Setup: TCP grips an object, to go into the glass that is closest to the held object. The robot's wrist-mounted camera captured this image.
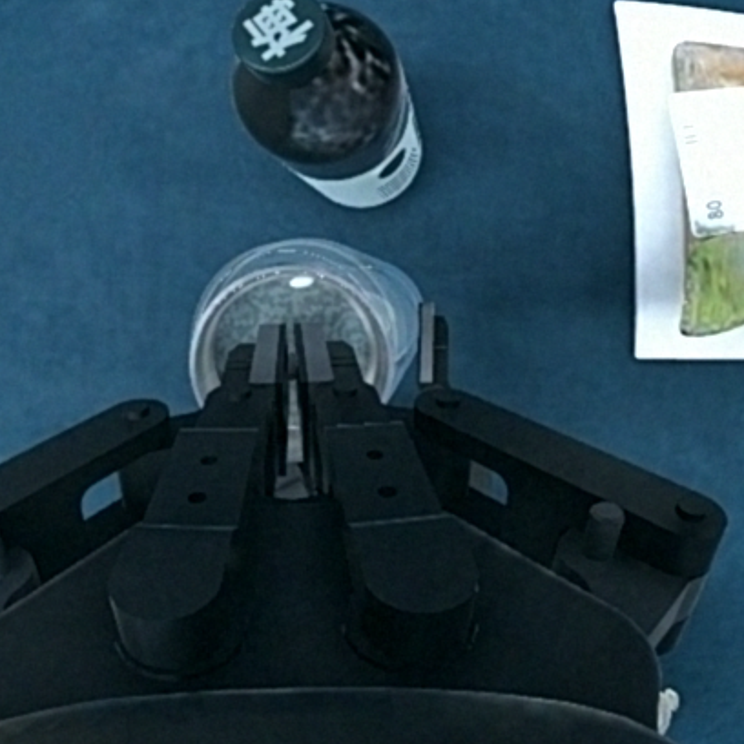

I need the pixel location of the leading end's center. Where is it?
(291, 346)
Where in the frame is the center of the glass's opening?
(286, 346)
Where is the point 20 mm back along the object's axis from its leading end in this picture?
(291, 366)
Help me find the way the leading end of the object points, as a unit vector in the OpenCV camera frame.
[-0.01, -0.24, 0.97]
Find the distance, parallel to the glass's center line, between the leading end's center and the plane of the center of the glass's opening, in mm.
8 mm
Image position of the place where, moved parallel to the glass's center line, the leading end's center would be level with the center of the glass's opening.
(298, 344)
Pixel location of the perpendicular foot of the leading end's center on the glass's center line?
(278, 349)
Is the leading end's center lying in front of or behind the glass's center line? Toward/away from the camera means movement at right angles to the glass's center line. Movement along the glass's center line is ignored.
In front
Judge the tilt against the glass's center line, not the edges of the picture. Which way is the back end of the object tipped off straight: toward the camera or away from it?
The back end is tipped toward the camera.
